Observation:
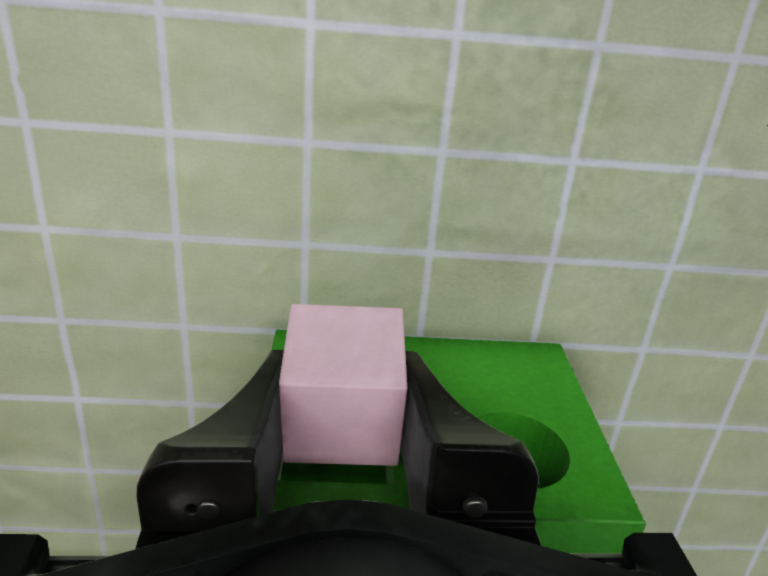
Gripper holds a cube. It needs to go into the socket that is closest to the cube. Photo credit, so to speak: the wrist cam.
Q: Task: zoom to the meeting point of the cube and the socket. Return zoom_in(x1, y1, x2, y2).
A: zoom_in(220, 320, 470, 570)
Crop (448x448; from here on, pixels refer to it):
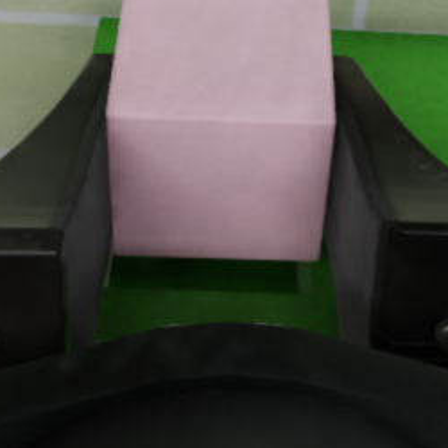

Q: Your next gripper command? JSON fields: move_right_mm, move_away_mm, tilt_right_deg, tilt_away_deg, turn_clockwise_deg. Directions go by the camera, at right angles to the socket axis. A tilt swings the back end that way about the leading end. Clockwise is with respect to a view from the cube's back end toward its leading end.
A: {"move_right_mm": -1.7, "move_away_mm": -4.0, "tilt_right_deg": 1, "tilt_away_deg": 9, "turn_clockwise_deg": 0}

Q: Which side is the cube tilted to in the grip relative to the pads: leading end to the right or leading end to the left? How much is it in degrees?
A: 0 degrees

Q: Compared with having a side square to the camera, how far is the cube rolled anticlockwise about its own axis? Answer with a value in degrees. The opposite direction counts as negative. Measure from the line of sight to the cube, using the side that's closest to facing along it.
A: 0

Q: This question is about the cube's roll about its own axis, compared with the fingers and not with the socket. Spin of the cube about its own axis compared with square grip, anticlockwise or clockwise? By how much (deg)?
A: Clockwise, 1 degree

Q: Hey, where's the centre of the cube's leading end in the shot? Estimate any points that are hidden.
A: [219, 181]

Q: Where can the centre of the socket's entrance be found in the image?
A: [208, 216]

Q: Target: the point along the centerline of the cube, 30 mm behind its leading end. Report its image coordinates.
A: [224, 61]

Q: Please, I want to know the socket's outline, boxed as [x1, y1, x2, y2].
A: [95, 148, 312, 294]

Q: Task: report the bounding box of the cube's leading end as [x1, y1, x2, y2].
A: [112, 108, 319, 263]

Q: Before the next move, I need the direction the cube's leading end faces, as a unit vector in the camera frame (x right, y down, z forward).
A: [-0.06, 0.79, 0.61]

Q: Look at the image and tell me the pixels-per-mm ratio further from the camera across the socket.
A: 3.8

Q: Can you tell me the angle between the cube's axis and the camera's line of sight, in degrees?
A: 41 degrees

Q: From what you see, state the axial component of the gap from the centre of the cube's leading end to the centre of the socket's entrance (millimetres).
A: 4.9 mm

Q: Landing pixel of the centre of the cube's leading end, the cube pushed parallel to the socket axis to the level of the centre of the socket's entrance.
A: [218, 202]
